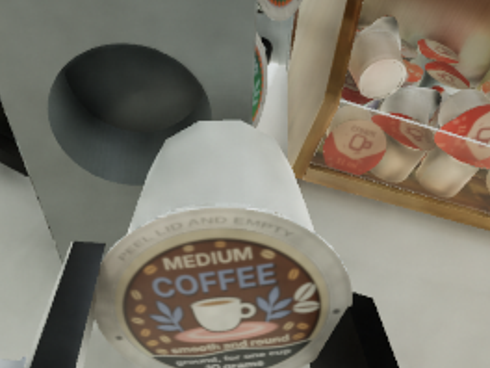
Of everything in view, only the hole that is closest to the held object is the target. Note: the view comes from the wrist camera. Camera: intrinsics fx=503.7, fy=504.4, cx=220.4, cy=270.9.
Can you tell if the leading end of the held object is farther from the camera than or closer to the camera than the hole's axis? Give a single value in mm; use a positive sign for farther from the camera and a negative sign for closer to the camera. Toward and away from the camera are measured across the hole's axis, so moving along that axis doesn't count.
4.8
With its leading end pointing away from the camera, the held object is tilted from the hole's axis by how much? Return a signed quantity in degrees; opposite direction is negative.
6.9
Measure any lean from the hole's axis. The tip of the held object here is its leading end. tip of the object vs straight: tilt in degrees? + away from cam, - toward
+6.9°
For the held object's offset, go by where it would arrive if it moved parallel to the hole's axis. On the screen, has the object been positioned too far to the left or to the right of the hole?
It has been positioned too far to the right.
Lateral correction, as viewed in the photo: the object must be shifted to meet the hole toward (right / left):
Left
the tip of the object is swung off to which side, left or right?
right
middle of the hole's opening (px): [131, 123]
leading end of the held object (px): [220, 183]
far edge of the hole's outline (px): [136, 185]
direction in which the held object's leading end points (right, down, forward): [0.00, -0.68, 0.73]
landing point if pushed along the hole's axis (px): [216, 139]
